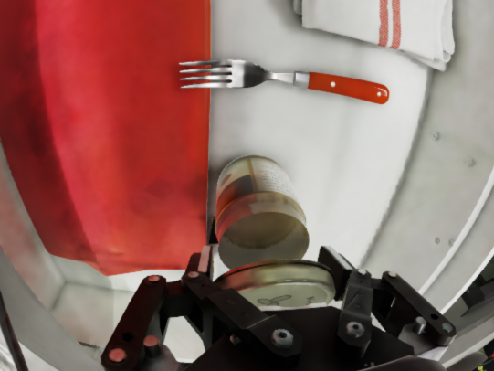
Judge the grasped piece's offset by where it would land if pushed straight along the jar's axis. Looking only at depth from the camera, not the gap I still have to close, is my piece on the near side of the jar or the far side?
It's on the near side.
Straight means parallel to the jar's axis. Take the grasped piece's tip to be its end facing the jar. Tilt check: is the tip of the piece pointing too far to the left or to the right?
right
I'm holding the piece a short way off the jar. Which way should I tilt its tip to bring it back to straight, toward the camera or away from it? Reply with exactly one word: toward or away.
away
